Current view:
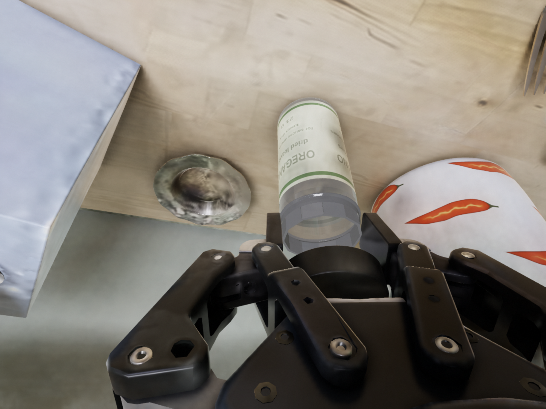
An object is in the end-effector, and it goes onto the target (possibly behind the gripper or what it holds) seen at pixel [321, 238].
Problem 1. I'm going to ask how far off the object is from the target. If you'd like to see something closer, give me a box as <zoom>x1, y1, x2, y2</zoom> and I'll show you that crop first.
<zoom>230, 160, 420, 350</zoom>
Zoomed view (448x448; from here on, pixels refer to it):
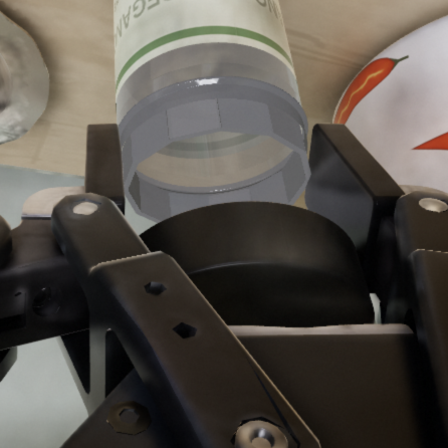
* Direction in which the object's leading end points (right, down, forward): [-0.02, -0.68, 0.73]
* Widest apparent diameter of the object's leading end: 247 px
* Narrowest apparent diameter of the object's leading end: 138 px
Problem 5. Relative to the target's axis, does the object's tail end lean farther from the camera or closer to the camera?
Closer
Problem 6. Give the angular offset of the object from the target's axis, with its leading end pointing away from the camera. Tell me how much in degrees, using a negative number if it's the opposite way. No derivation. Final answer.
7
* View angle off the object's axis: 57°
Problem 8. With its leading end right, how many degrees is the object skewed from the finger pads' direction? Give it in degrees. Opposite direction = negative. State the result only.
0
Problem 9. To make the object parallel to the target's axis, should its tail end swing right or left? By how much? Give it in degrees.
Left, 2°
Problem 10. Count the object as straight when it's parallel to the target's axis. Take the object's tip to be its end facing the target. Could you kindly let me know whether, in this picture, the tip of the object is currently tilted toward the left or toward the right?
The tip is tilted toward the left.
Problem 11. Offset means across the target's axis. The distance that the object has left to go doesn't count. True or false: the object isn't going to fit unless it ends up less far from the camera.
False
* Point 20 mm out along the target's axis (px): x=227, y=262
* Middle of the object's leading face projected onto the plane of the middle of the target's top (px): x=217, y=171
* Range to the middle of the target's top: 17.5 cm
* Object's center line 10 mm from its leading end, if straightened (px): x=239, y=325
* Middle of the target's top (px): x=216, y=185
